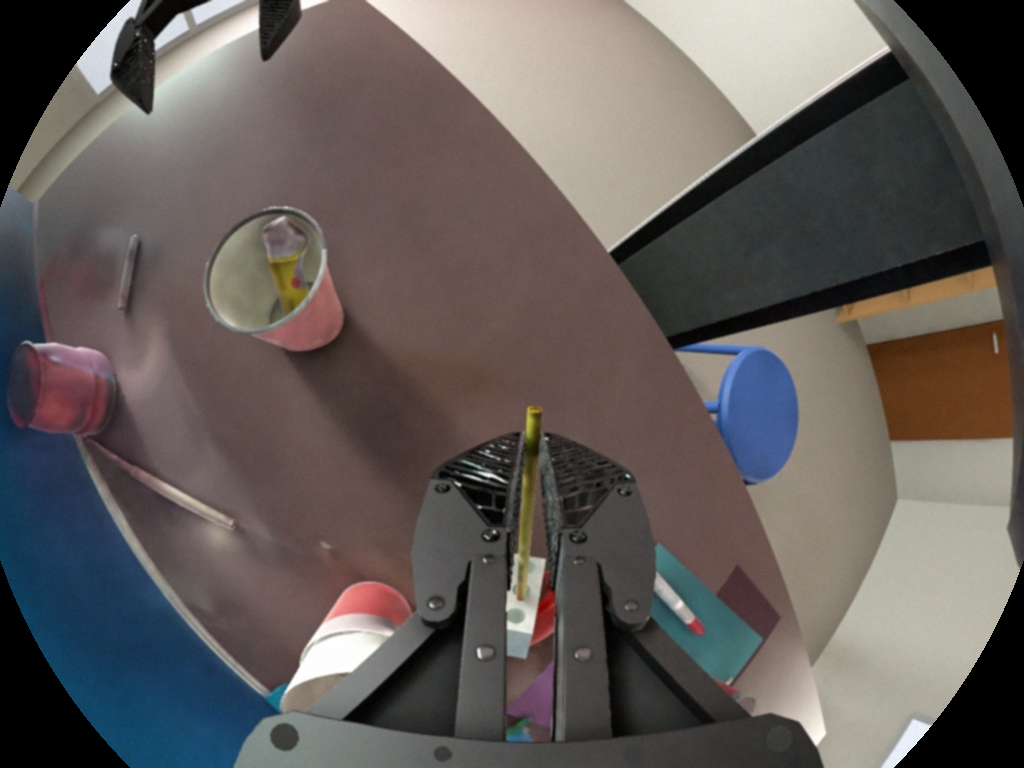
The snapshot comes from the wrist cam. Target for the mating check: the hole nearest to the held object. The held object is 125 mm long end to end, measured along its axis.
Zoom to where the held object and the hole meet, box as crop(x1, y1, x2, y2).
crop(460, 540, 560, 640)
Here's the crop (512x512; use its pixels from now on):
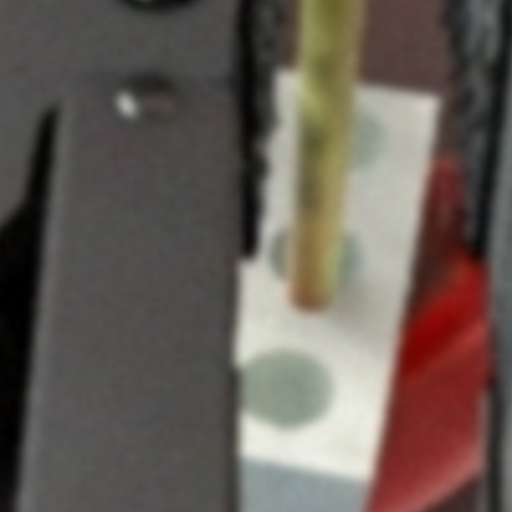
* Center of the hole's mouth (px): (315, 256)
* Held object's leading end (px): (311, 293)
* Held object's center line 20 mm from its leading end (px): (320, 192)
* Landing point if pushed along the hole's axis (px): (310, 298)
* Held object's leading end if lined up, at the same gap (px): (316, 252)

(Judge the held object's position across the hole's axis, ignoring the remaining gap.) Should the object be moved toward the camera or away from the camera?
away from the camera

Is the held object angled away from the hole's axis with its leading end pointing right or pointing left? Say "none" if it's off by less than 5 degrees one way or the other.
none
